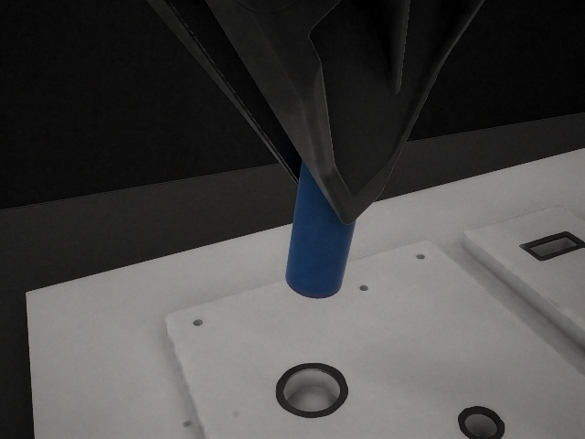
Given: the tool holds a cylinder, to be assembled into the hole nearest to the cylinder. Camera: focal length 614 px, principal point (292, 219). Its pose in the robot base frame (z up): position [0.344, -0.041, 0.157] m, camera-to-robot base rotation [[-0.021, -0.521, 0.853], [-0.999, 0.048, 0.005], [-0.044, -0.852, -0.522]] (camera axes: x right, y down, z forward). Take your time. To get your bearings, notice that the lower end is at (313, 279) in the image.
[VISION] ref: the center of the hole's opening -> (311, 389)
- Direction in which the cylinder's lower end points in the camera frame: [-0.12, 0.79, 0.60]
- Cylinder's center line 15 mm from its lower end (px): (321, 238)
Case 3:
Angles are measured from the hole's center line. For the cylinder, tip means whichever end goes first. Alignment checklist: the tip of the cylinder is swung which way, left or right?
left
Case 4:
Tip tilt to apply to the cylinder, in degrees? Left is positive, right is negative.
-9°
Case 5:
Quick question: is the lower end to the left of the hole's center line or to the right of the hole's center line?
Right
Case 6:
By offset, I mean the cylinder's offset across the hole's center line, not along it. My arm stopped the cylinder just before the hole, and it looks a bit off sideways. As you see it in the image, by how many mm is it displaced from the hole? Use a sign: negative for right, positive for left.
-1.7 mm
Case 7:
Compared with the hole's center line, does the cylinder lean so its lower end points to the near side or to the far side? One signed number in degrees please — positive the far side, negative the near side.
+6
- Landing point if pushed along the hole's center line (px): (316, 372)
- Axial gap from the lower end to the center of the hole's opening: 35.9 mm
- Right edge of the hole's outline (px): (340, 388)
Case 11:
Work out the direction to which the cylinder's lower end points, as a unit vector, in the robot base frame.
[0.10, 0.16, -0.98]
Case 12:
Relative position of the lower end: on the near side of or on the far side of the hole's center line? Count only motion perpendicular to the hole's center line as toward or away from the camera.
Far side
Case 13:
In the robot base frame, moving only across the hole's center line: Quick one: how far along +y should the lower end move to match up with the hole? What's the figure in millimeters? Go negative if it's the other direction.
+1.9
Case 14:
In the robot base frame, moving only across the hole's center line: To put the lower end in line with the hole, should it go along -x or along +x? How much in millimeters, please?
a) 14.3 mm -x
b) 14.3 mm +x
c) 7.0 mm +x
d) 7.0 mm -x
d
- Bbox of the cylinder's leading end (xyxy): [285, 260, 341, 300]
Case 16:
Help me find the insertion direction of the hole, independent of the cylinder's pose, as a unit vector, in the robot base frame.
[0.00, 0.00, -1.00]
